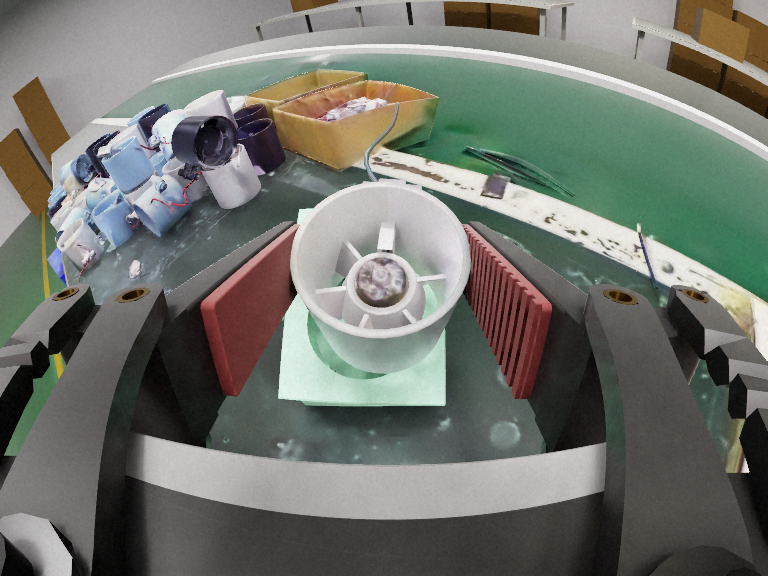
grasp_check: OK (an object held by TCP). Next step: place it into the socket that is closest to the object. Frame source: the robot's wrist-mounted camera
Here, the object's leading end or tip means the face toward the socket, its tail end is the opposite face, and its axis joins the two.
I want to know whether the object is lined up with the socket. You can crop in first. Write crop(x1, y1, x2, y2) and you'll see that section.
crop(250, 200, 490, 440)
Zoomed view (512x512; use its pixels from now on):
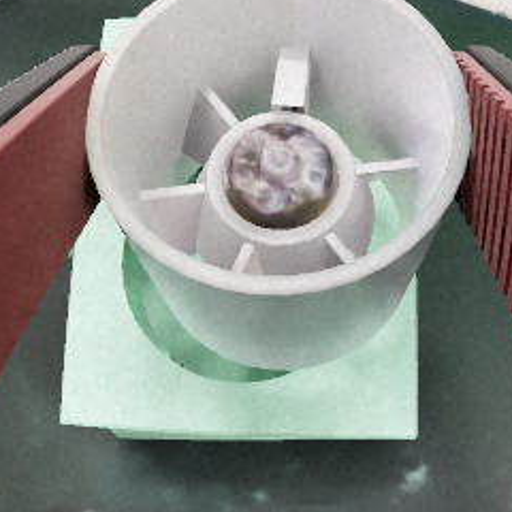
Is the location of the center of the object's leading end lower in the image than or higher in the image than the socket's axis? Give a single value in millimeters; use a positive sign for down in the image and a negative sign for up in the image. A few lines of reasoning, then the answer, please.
Leading end at (283, 241), socket at (242, 259)
Gap along the axis ≈ 14.8 mm
Pushed straight in, it lands at (284, 256)
Its miss has a component of 2.2 px up in the image
Scale that way ≈ 4.19 px/mm
Offset = 2.2 / 4.19 = 0.5 mm
Answer: -0.5
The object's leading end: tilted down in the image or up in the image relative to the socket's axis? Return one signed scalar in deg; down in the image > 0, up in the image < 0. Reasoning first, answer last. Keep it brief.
Leading end at (283, 241)
50 mm back along its center line: (278, 121)
If it were straight, that would be at (275, 155)
The difference has a component of 34.7 px up in the image
At about 6.21 px/mm, that's 34.7 / 6.21 = 5.6 mm
Its tail end leans asin(5.6 / 50) = 6° that way, so its leading end points down in the image
Answer: 6
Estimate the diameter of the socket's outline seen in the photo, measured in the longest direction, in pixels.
244
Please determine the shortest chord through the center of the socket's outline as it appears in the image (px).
236
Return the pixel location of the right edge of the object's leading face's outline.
(414, 240)
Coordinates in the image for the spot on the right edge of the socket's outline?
(366, 258)
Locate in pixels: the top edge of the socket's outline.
(244, 144)
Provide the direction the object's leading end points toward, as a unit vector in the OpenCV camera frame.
[0.01, 0.42, 0.91]
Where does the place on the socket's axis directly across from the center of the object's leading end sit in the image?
(236, 243)
